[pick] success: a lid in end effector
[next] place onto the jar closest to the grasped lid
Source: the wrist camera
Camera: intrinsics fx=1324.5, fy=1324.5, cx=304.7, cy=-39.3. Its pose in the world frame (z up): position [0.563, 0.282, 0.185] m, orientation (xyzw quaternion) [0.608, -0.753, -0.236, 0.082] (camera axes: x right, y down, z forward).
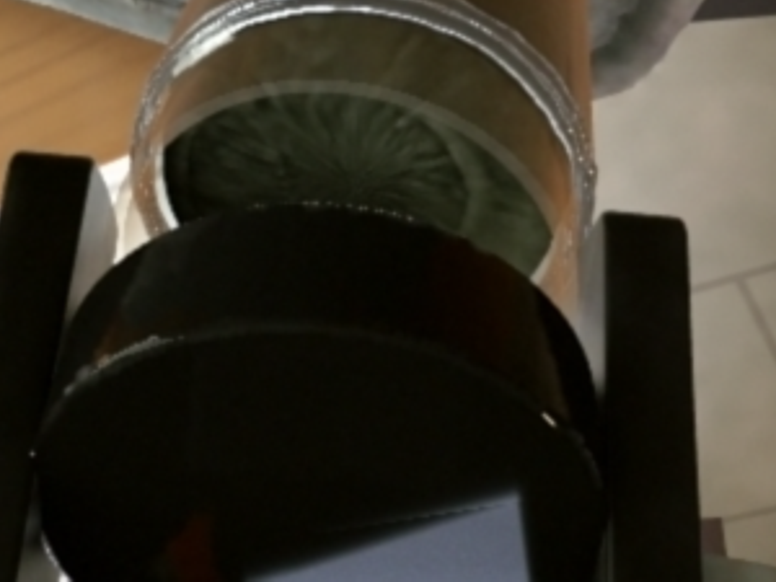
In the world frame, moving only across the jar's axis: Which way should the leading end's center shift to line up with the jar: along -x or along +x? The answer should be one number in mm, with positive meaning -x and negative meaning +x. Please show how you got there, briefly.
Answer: Move right ≈ -1.1 mm, along [-0.39, -0.92, 0.00]
Move farther from the camera ≈ -8.9 mm, along [-0.92, 0.39, 0.00]
x: -1.1 × -0.39 + -8.9 × -0.92 = 8.6 mm
Answer: -8.6
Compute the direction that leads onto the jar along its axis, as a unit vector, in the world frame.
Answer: [0.00, 0.00, -1.00]
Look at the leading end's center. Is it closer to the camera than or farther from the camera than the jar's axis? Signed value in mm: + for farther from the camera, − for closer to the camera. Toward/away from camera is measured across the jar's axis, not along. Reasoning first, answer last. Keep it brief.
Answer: Leading end at x=324, y=402, jar at x=337, y=279
Gap along the axis ≈ 5.2 mm
Pushed straight on, it lands at x=333, y=358
Its miss has a component of 77.4 px farther from the camera
Scale that way ≈ 8.7 px/mm
Offset = 77.4 / 8.7 = 8.9 mm
Answer: 8.9
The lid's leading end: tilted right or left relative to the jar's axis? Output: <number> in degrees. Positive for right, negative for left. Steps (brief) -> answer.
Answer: Leading end at x=324, y=402
10 mm back along its center line: x=315, y=504
If it were straight, that would be at x=305, y=497
The difference has a component of 11.6 px right
At about 12.83 px/mm, that's 11.6 / 12.83 = 0.9 mm
Its rear end leans asin(0.9 / 10) = 5° that way, so its leading end points left
Answer: -5
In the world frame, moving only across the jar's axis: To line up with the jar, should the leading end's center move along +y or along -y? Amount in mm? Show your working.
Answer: Move right ≈ -1.1 mm, along [-0.39, -0.92, 0.00]
Move farther from the camera ≈ -8.9 mm, along [-0.92, 0.39, 0.00]
y: -1.1 × -0.92 + -8.9 × 0.39 = -2.5 mm
Answer: 2.5 mm -y
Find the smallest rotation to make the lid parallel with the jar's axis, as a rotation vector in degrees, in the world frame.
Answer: [-3, 5, 0]
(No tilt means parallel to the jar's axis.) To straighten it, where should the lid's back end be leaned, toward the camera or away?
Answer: It should be leaned toward the camera.
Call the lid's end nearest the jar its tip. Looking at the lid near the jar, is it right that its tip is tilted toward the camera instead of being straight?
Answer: Yes
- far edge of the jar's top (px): x=303, y=444
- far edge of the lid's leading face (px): x=289, y=561
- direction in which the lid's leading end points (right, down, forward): [0.08, -0.52, 0.85]
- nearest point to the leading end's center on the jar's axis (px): x=328, y=322
